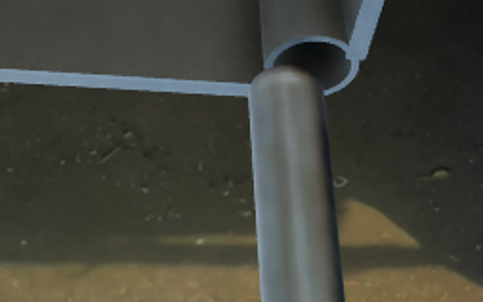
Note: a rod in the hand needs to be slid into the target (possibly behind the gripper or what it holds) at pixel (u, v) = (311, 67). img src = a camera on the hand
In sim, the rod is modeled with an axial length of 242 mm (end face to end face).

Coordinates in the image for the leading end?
[286, 90]
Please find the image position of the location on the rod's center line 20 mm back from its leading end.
[292, 171]
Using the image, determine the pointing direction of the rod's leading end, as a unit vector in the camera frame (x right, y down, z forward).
[-0.04, -0.81, 0.59]
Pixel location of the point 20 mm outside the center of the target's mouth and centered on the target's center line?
[319, 151]
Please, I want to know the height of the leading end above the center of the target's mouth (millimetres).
6.9
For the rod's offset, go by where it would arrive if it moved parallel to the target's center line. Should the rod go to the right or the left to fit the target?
It should go to the right.
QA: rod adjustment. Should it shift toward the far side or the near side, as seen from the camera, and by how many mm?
Far side, 2.3 mm
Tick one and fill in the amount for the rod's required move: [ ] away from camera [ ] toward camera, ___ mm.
Away from camera, 2.3 mm
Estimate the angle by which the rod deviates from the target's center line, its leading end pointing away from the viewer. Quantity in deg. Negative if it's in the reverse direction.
4
